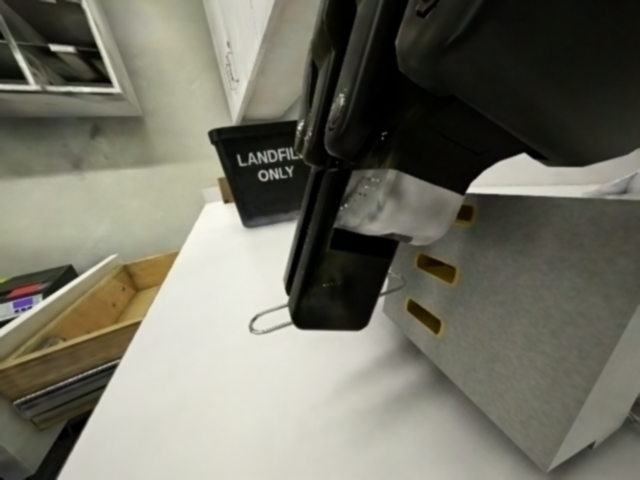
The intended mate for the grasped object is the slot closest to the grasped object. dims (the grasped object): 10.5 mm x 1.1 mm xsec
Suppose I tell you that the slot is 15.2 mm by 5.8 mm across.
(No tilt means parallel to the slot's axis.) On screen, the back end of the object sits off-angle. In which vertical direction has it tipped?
Down
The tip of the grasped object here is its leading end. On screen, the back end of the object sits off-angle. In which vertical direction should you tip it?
Up
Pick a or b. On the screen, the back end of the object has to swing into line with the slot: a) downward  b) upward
b
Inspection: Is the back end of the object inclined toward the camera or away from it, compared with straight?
The back end is inclined 8° away from the camera.
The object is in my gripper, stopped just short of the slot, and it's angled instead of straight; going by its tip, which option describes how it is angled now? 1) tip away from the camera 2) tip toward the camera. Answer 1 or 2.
2
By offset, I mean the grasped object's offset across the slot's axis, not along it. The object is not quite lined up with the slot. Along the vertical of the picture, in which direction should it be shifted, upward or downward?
Upward
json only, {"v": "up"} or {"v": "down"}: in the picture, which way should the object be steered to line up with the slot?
{"v": "up"}
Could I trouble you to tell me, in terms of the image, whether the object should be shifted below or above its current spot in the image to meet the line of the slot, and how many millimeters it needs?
Above, 2.5 mm
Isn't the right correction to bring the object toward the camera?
Yes
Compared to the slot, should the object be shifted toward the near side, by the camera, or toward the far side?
Toward the near side, 1.1 mm.
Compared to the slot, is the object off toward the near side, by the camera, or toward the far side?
Toward the far side, 1.1 mm.
